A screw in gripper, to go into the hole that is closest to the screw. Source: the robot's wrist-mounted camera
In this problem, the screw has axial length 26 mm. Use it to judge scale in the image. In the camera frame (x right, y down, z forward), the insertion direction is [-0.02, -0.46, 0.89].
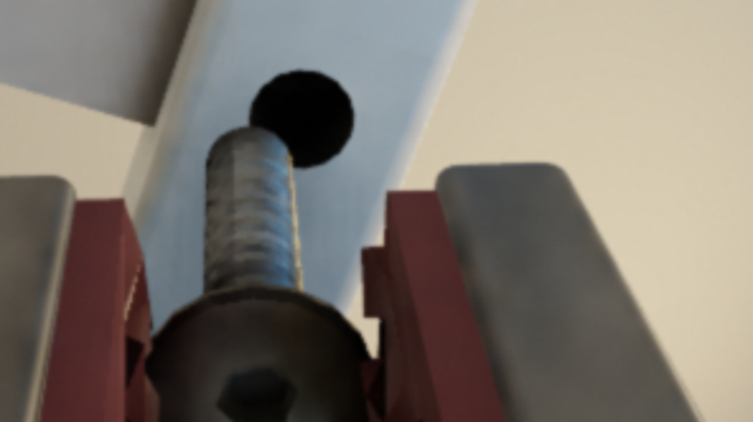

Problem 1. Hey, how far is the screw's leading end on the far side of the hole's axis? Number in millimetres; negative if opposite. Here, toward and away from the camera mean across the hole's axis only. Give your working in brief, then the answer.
Leading end at [248, 162], hole at [301, 120]
Gap along the axis ≈ 8.3 mm
Pushed straight in, it lands at [245, 107]
Its miss has a component of 18.2 px closer to the camera
Scale that way ≈ 15.46 px/mm
Offset = 18.2 / 15.46 = 1.2 mm
Final answer: -1.2

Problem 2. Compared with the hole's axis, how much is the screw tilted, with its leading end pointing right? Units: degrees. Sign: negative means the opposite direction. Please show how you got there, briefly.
Leading end at [248, 162]
20 mm back along its center line: [254, 333]
If it were straight, that would be at [257, 336]
The difference has a component of 2.9 px left
At about 21.91 px/mm, that's 2.9 / 21.91 = 0.1 mm
Its rear end leans asin(0.1 / 20) = 0° that way
Final answer: 0

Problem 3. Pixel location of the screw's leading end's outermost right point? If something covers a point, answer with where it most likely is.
[291, 158]

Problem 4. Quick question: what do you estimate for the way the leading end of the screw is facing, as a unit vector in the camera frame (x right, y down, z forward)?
[-0.01, -0.45, 0.89]
